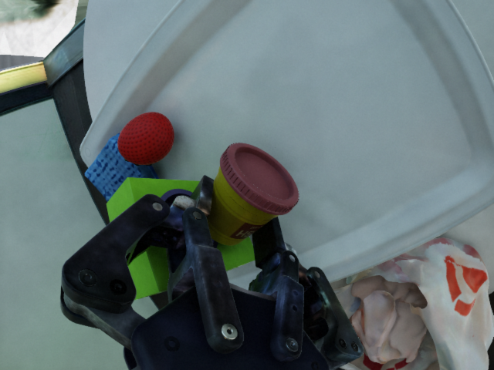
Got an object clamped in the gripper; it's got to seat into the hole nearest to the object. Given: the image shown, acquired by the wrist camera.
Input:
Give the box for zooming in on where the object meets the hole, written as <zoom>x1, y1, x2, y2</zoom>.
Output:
<zoom>60, 40, 290, 270</zoom>
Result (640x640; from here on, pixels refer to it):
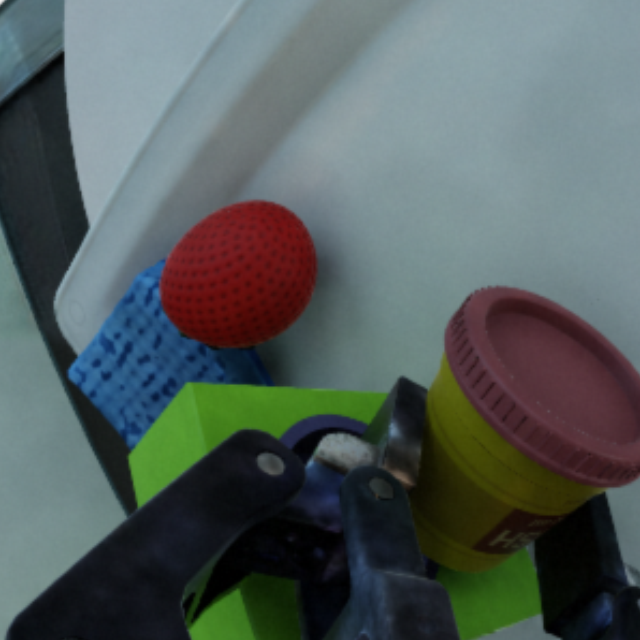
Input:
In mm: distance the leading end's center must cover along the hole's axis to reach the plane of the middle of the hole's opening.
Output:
6.2 mm
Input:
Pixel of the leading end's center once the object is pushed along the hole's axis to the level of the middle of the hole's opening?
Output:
(433, 520)
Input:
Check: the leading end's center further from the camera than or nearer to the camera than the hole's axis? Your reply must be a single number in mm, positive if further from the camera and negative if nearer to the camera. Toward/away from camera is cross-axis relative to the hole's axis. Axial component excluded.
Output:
20.2
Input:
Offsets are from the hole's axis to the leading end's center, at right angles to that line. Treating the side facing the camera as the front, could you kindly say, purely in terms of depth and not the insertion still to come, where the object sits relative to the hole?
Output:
Behind it
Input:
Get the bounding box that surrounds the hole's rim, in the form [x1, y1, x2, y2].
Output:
[280, 427, 430, 599]
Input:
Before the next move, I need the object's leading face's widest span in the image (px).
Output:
149 px
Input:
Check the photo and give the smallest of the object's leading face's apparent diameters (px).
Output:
96 px
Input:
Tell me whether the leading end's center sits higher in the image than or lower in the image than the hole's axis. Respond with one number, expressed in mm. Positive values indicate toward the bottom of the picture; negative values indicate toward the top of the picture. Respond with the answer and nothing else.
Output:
11.1
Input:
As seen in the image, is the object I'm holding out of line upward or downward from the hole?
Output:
downward
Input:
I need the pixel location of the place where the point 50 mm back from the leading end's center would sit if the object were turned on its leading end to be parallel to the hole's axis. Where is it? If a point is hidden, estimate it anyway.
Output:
(611, 416)
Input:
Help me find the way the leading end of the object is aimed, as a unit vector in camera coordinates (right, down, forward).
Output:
[-0.55, 0.67, 0.51]
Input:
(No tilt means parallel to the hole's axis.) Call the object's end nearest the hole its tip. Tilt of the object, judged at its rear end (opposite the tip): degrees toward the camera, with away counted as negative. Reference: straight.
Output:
1.9°
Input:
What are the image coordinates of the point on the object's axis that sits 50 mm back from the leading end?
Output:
(569, 368)
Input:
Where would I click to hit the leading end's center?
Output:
(450, 510)
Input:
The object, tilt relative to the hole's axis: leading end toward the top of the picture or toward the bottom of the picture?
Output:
Down
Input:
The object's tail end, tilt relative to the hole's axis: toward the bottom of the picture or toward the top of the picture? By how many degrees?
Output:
Up, 15.1°
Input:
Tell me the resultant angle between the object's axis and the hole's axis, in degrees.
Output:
15.2°
